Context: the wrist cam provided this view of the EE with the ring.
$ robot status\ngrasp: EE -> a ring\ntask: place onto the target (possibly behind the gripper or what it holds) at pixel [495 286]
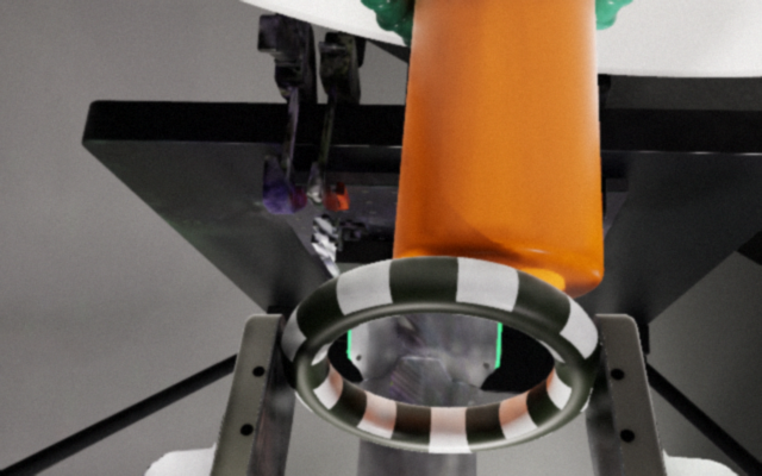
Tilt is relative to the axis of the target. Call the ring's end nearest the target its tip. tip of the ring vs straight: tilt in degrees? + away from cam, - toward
+22.5°
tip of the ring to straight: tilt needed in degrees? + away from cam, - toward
-22.5°
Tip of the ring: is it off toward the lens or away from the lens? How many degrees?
Away from the lens, 22.5°
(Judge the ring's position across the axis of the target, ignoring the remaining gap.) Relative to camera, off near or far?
Far
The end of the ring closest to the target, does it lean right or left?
It leans left.
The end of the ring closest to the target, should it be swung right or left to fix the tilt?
It should be swung right.
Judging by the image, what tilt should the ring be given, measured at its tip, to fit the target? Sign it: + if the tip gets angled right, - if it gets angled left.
1.8°
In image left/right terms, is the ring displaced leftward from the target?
Yes
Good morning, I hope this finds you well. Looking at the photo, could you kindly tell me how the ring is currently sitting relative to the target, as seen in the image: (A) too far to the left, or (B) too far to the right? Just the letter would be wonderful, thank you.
A
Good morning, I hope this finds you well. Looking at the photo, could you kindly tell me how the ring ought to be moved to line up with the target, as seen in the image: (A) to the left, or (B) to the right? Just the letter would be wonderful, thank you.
B
